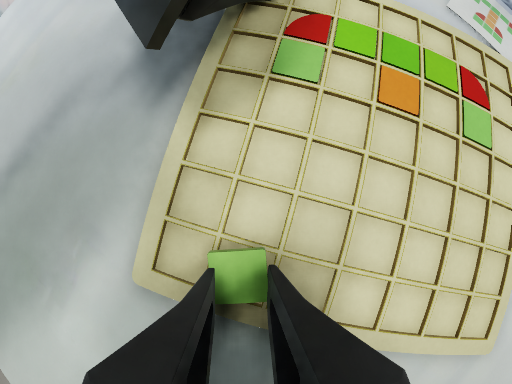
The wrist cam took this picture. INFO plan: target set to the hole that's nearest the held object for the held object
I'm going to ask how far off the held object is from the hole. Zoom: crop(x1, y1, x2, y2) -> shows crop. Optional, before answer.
crop(180, 180, 320, 320)
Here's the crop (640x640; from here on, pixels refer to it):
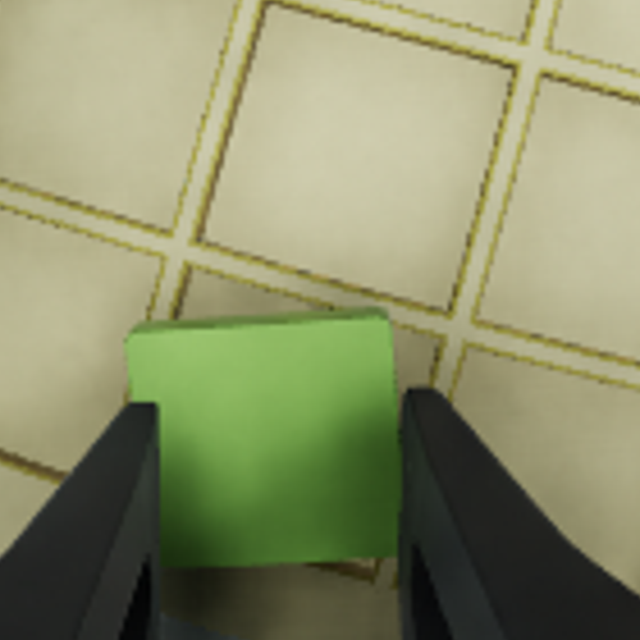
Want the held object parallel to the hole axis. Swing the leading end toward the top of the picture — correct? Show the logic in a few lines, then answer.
Leading end at (271,435)
10 mm back along its center line: (263,476)
If it were straight, that would be at (257,454)
The difference has a component of 21.9 px toward the bottom of the picture
At about 10.78 px/mm, that's 21.9 / 10.78 = 2.0 mm
Its back end leans asin(2.0 / 10) = 12° that way, so its leading end points toward the top of the picture
Final answer: no
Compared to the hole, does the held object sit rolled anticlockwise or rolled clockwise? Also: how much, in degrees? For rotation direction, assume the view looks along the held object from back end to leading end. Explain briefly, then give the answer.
Across its leading end, its midline runs from (144,440) to (399,426)
Matched to the hole, that would run from (147,400) to (395,466)
So it's rolled about 20° anticlockwise
Final answer: anticlockwise, 20°
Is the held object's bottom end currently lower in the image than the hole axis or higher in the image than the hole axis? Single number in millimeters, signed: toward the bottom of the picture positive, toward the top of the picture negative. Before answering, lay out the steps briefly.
Leading end at (271,435), hole at (278,424)
Gap along the axis ≈ 4.5 mm
Pushed straight in, it lands at (276,427)
Its miss has a component of 2.4 px toward the bottom of the picture
Scale that way ≈ 9.64 px/mm
Offset = 2.4 / 9.64 = 0.2 mm
Final answer: 0.2
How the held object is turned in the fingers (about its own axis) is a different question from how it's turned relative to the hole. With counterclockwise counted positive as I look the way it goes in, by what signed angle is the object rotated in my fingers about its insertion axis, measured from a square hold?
6°
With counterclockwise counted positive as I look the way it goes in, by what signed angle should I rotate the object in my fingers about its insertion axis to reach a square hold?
-6°
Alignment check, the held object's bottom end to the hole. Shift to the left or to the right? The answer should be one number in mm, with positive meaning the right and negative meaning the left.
0.2
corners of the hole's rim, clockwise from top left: (187,266), (441,339), (371,577), (122,502)
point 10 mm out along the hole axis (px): (266,442)
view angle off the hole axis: 12°
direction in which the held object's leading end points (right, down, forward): [0.01, -0.07, 1.00]
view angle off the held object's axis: 22°
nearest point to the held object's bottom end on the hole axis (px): (273,432)
